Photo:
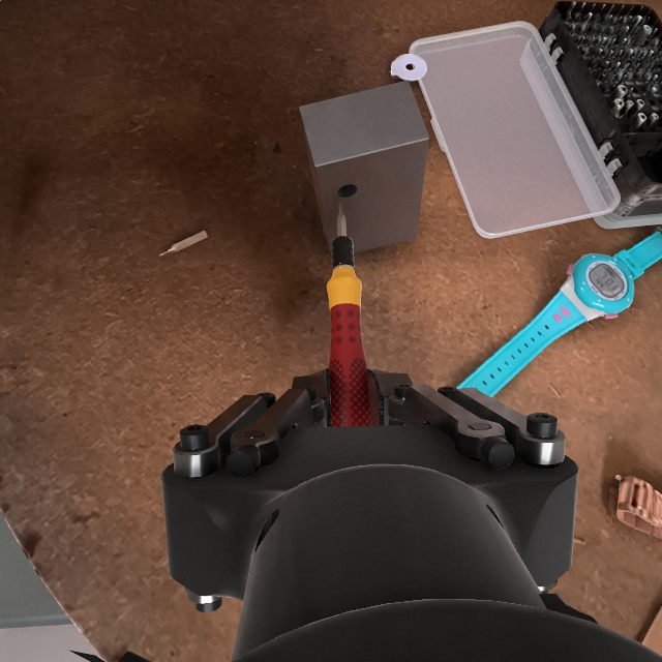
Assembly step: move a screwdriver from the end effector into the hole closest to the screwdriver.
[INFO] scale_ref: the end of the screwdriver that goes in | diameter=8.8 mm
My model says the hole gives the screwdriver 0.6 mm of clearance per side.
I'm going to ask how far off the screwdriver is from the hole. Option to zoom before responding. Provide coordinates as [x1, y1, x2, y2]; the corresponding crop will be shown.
[280, 150, 390, 260]
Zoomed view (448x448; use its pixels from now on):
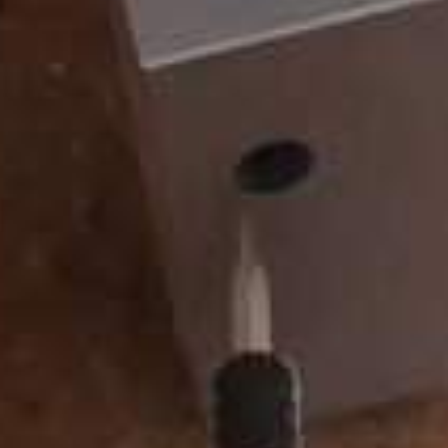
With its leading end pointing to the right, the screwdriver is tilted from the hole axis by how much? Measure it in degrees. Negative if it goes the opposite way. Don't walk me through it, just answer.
11
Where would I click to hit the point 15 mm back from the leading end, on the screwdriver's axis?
(251, 328)
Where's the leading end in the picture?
(246, 215)
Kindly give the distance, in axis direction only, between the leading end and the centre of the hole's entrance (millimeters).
6
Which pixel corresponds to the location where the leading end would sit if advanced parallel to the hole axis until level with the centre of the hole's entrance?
(235, 175)
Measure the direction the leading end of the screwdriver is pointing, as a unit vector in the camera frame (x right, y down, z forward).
[-0.03, -0.94, 0.35]
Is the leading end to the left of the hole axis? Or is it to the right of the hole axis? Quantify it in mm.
5 mm left
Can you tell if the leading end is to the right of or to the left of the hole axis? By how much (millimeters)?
5 mm left
